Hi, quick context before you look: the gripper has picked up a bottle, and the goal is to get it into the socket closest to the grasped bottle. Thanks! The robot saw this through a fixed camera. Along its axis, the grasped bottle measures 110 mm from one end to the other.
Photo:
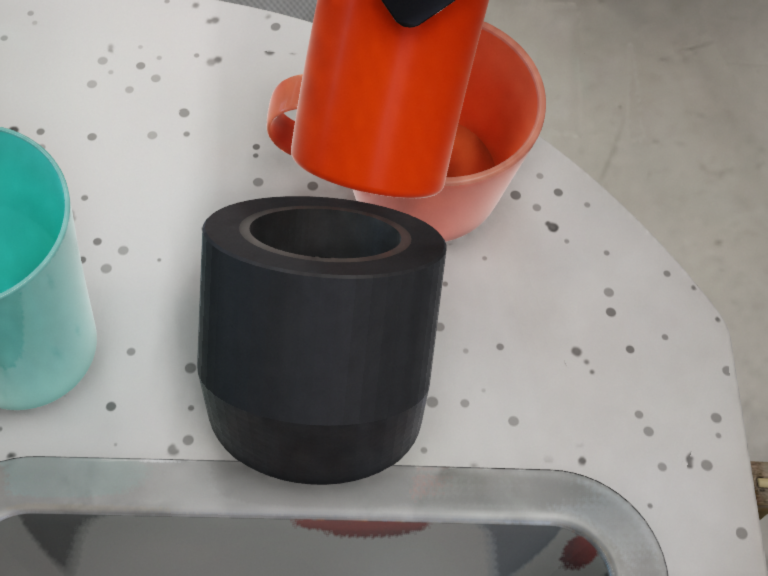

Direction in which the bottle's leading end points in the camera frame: [-0.23, 0.91, 0.33]
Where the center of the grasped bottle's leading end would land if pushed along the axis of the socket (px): (358,256)
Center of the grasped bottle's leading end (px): (366,174)
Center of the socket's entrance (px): (325,231)
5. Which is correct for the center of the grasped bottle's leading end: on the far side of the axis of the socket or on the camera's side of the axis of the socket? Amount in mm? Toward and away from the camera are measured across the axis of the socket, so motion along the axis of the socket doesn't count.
15 mm to the camera's side
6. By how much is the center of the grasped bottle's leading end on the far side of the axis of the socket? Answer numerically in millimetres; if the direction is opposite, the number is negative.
-15
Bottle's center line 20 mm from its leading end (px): (387,83)
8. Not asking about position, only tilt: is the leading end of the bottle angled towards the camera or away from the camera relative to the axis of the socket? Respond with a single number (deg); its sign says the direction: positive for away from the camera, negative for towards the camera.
-1
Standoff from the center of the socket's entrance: 19 mm
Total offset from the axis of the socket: 17 mm
